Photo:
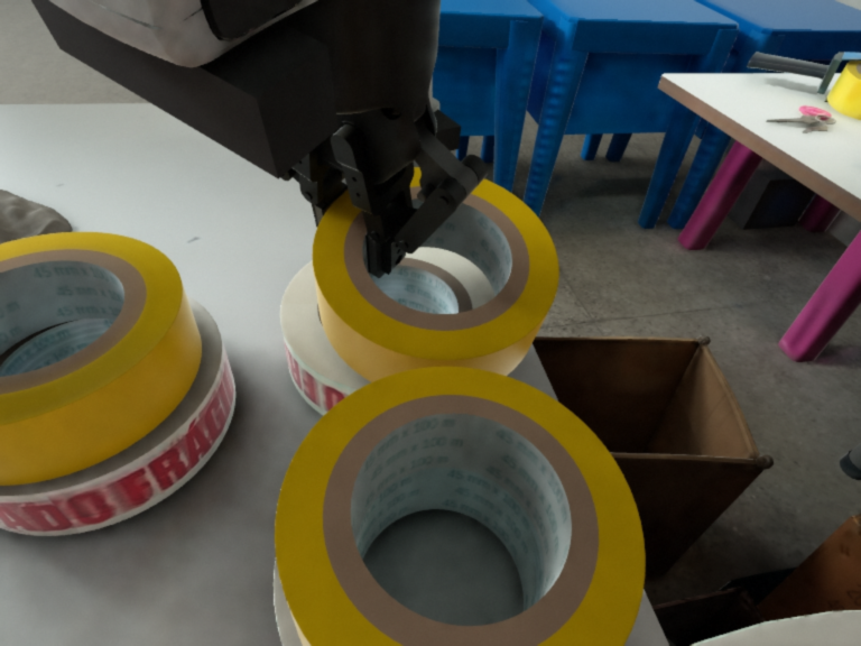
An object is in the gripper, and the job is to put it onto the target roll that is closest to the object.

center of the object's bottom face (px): [430, 298]
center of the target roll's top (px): [396, 303]
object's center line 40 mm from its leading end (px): [437, 253]
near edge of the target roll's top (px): [387, 393]
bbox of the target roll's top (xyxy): [279, 238, 507, 393]
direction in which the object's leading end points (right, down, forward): [-0.10, 0.54, 0.84]
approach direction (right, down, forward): [-0.07, 0.71, 0.70]
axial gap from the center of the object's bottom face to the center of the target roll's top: 16.0 mm
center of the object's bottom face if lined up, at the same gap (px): [396, 284]
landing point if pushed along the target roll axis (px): [428, 317]
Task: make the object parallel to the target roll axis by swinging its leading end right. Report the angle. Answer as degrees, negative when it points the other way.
2
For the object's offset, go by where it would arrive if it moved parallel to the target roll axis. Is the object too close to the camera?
Yes.
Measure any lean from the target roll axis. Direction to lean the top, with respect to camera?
Away from the camera.
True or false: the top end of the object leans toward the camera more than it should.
True
